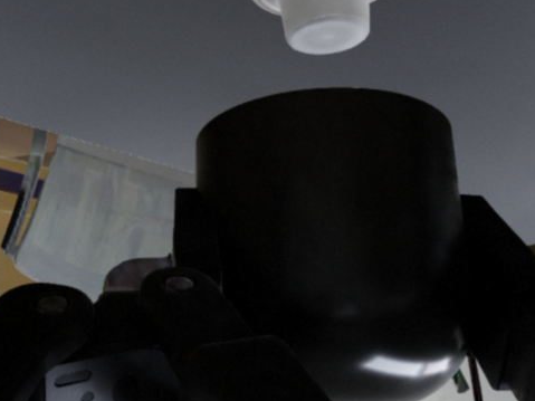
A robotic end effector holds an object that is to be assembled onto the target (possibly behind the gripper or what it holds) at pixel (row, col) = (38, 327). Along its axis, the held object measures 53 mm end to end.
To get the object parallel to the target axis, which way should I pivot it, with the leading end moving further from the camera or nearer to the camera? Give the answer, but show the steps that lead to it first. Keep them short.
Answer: If it were straight, the object would be seen about 71° from end-on
It's seen about 67° from end-on
Its back end leans 71 - 67 = 4° nearer to the camera, so its leading end points further from the camera
Final answer: Nearer
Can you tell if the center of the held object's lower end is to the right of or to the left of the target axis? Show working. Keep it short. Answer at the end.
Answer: Leading end at x=320, y=143, target at x=327, y=38
Gap along the axis ≈ 22.1 mm
Pushed straight on, it lands at x=310, y=47
Its miss has a component of 18.2 px to the left
Scale that way ≈ 4.74 px/mm
Offset = 18.2 / 4.74 = 3.8 mm
Final answer: Left
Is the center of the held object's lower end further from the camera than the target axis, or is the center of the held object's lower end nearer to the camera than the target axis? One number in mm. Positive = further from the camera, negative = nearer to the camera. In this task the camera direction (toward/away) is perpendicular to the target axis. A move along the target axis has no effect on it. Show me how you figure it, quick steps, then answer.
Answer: Leading end at x=320, y=143, target at x=327, y=38
Gap along the axis ≈ 22.1 mm
Pushed straight on, it lands at x=310, y=47
Its miss has a component of 7.3 px further from the camera
Scale that way ≈ 2.01 px/mm
Offset = 7.3 / 2.01 = 3.6 mm
Final answer: 3.6
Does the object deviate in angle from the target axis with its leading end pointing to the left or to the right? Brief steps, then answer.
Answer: Leading end at x=320, y=143
50 mm back along its center line: x=336, y=393
If it were straight, that would be at x=346, y=394
The difference has a component of 9.0 px to the left
At about 5.48 px/mm, that's 9.0 / 5.48 = 1.6 mm
Its back end leans asin(1.6 / 50) = 2° that way, so its leading end points to the right
Final answer: Right
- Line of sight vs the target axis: 64°
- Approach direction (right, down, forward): [-0.03, -0.94, 0.34]
